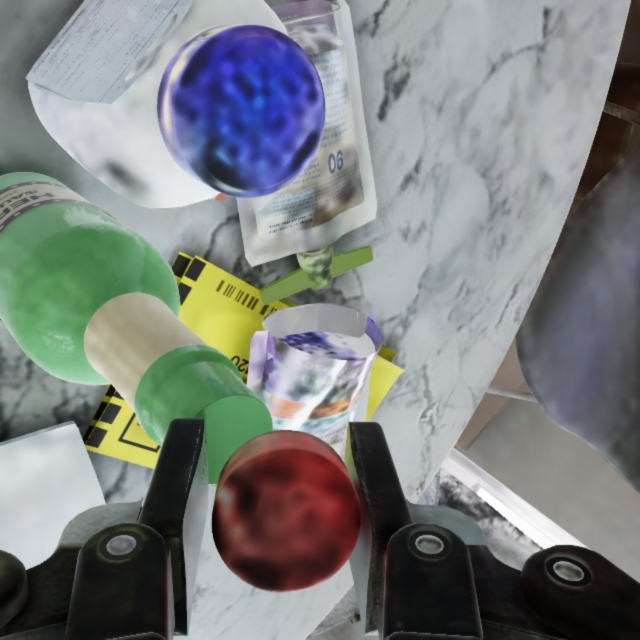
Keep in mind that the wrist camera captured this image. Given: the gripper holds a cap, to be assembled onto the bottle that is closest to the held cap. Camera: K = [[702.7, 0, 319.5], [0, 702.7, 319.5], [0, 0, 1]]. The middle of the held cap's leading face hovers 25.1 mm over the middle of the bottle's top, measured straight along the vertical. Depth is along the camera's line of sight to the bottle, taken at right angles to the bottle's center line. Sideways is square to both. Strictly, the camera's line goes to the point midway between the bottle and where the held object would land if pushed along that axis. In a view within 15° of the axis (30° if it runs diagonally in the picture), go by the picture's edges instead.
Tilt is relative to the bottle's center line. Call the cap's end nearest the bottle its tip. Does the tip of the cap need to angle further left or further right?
Further left
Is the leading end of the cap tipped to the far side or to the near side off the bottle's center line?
far side
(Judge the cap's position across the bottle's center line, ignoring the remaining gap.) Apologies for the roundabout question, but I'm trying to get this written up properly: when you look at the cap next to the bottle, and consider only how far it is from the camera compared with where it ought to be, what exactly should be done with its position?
Move it farther from the camera
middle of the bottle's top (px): [228, 440]
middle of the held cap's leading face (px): [284, 496]
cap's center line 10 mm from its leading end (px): [287, 518]
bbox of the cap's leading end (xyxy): [215, 429, 351, 561]
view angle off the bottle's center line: 40 degrees
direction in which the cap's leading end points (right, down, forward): [-0.11, -0.12, 0.99]
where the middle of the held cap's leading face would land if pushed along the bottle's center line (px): [226, 429]
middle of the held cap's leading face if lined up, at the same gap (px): [286, 508]
